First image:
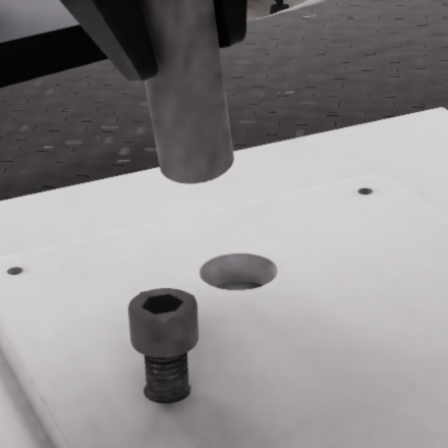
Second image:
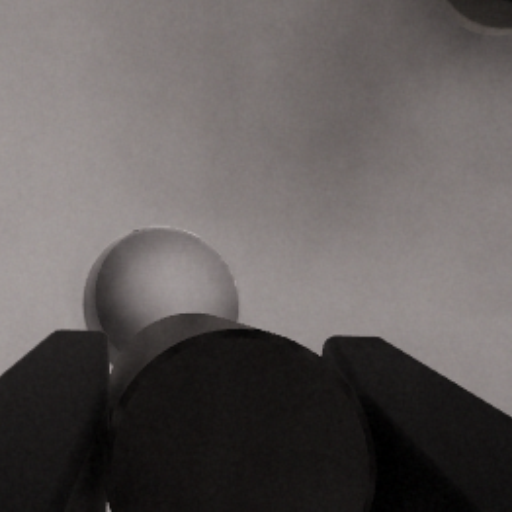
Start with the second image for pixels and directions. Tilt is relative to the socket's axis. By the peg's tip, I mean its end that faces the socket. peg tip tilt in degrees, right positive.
-9
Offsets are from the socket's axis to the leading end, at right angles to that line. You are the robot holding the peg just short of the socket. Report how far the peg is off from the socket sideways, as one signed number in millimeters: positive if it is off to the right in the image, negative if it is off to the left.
+6 mm
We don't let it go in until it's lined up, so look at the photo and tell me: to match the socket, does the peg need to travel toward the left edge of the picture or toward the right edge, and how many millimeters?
Toward the left edge, 6 mm
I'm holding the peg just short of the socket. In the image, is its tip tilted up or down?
Down
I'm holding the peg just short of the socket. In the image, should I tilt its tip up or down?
Up
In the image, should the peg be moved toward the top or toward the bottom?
Top
